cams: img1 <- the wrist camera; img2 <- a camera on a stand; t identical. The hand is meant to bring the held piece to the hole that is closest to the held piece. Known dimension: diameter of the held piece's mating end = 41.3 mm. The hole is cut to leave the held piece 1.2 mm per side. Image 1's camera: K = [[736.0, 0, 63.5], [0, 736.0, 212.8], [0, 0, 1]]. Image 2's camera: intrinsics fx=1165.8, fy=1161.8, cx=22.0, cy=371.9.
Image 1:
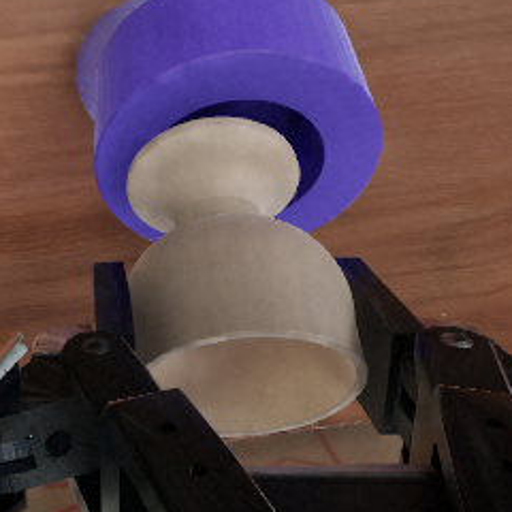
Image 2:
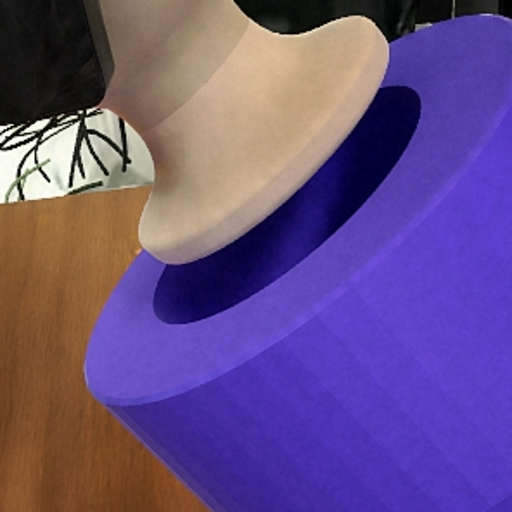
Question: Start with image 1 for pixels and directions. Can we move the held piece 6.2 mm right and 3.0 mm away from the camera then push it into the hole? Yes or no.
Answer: No. Swing the held piece's tail end 3° towards the camera, pivoting on its leading end. Then make that move, and guide it straight in.
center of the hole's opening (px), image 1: (234, 167)
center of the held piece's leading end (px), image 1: (210, 175)
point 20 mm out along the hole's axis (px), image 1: (244, 227)
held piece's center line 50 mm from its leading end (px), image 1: (239, 357)
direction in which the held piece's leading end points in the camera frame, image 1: [0.01, -0.77, 0.63]
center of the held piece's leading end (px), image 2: (269, 153)
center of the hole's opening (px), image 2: (278, 203)
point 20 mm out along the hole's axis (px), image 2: (178, 93)
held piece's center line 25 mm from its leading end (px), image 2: (139, 22)
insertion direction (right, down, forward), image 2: [0.69, 0.67, 0.27]
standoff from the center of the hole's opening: 4.3 mm
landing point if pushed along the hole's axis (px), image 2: (289, 176)
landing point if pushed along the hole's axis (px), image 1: (208, 163)
